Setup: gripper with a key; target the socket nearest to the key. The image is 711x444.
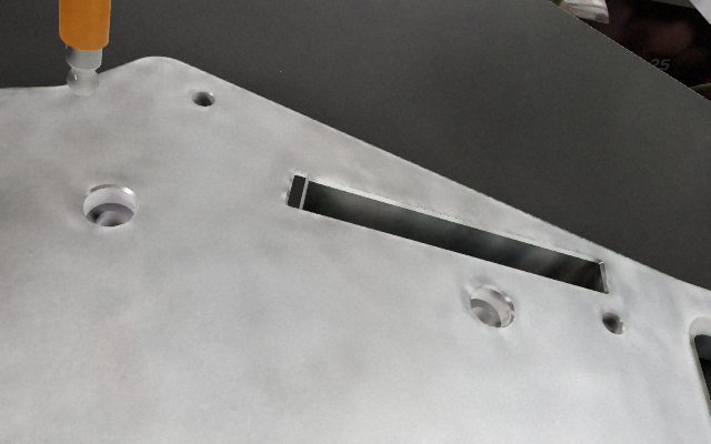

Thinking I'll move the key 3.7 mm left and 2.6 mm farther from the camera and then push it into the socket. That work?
No. That move goes the wrong way. Swing the key's upper end 5° left and 2° closer to the camera, pivoting on its bottom. Shift the key 3.7 mm right and 2.6 mm farther from the camera. Then guide it straight in.

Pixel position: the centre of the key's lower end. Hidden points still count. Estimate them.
[82, 89]

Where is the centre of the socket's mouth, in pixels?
[110, 205]

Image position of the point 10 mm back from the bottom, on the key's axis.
[84, 44]

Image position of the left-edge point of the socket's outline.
[82, 206]

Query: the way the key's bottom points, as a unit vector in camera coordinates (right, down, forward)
[-0.35, 0.63, 0.70]

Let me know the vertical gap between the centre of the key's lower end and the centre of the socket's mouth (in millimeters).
38.7 mm

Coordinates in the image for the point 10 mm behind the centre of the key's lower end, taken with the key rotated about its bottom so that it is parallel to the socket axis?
[78, 45]

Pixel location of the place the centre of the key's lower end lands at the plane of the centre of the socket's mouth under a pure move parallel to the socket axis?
[93, 214]

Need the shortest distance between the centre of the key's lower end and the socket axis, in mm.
4.5 mm
